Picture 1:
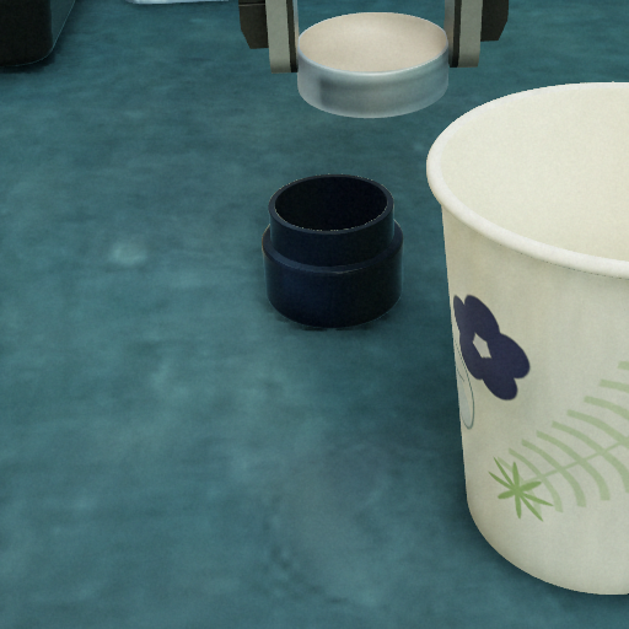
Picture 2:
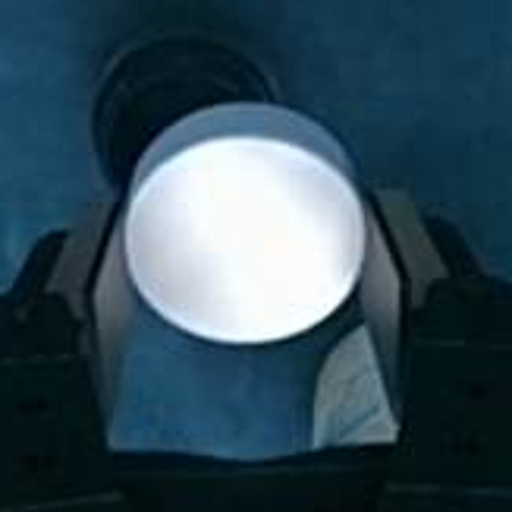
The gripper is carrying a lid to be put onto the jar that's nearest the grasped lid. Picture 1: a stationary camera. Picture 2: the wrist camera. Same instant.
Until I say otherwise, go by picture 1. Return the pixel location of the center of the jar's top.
[330, 202]
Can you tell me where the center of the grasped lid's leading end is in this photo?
[372, 83]
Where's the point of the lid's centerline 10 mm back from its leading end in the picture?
[372, 47]
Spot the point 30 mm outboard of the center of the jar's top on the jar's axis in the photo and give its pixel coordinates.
[326, 102]
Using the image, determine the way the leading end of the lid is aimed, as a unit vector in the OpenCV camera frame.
[0.05, 0.78, 0.63]
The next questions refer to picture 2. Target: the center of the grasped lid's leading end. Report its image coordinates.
[244, 209]
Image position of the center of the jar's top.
[183, 151]
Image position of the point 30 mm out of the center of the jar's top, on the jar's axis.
[175, 216]
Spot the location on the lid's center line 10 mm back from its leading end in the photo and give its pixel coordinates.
[245, 239]
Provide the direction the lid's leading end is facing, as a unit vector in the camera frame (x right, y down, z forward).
[0.01, -0.35, 0.94]
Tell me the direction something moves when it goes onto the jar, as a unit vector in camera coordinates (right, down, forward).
[0.02, -0.29, 0.96]
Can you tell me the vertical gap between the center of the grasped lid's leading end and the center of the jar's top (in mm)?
34
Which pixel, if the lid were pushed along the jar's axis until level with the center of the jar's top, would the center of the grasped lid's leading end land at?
[243, 136]
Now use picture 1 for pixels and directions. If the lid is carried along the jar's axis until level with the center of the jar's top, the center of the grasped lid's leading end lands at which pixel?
[373, 195]
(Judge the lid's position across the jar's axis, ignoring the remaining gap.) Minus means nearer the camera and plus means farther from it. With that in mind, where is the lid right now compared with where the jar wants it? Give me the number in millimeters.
+3 mm
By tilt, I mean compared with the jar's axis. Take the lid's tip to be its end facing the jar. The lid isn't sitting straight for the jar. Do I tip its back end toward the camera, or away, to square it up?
Away
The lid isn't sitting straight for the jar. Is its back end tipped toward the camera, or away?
Toward
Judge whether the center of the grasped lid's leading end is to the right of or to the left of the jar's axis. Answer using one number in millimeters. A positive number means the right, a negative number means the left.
12
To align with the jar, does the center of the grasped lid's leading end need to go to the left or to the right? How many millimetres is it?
12 mm left
